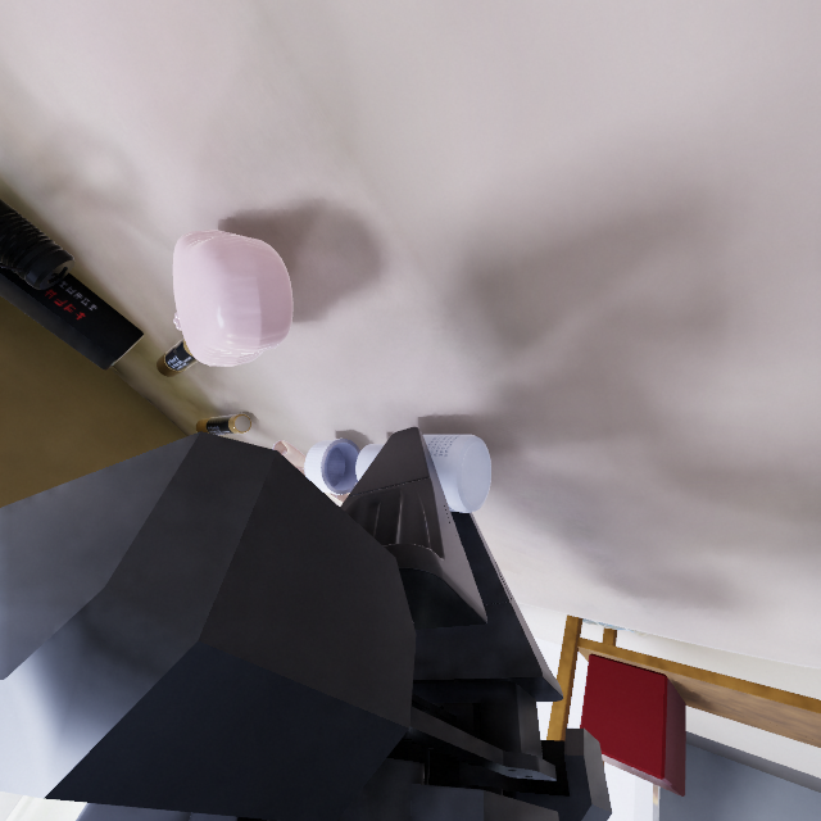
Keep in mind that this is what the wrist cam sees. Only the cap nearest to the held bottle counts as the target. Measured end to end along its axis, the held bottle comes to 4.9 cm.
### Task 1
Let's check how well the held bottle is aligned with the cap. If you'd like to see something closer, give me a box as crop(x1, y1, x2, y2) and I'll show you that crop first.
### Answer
crop(250, 340, 520, 610)
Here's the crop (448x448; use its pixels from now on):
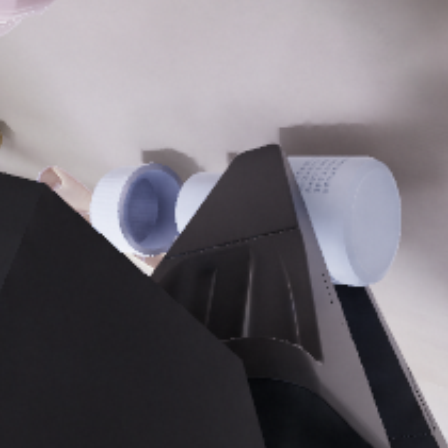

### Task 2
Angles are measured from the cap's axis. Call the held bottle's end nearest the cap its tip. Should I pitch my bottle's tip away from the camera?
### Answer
Yes.

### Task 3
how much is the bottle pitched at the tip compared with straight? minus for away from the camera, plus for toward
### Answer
+4°

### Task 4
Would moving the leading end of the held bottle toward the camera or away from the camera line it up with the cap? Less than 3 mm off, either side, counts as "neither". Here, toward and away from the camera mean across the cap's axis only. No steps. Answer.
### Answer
neither

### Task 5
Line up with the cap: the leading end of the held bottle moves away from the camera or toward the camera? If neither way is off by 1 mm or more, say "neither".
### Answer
neither

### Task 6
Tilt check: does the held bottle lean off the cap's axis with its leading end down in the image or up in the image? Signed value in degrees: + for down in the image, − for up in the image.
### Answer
-2

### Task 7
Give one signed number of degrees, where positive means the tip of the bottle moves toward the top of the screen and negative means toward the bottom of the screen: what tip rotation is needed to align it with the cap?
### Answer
-2

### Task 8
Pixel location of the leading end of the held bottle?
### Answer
[202, 209]

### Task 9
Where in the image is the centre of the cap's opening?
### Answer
[155, 209]

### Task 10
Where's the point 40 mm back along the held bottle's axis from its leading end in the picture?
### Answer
[341, 219]

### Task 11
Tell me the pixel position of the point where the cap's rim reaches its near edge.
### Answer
[123, 208]

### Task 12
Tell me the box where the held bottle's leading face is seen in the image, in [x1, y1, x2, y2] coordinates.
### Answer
[175, 172, 226, 248]

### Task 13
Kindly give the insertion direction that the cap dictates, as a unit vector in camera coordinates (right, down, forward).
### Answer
[-0.77, 0.08, 0.64]

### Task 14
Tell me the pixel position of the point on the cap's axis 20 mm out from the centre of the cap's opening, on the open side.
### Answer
[208, 210]

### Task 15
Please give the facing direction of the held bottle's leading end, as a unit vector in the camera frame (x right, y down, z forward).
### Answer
[-0.80, 0.03, 0.59]

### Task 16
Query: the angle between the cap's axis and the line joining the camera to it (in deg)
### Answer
41°

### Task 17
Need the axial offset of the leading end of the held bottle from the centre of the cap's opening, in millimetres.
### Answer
17.8 mm

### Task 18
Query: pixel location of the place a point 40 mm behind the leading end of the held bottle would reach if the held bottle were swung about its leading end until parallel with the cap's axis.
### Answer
[335, 212]

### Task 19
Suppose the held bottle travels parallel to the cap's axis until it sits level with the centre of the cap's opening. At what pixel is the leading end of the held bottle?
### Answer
[155, 209]

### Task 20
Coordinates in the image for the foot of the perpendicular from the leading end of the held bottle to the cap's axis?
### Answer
[202, 210]
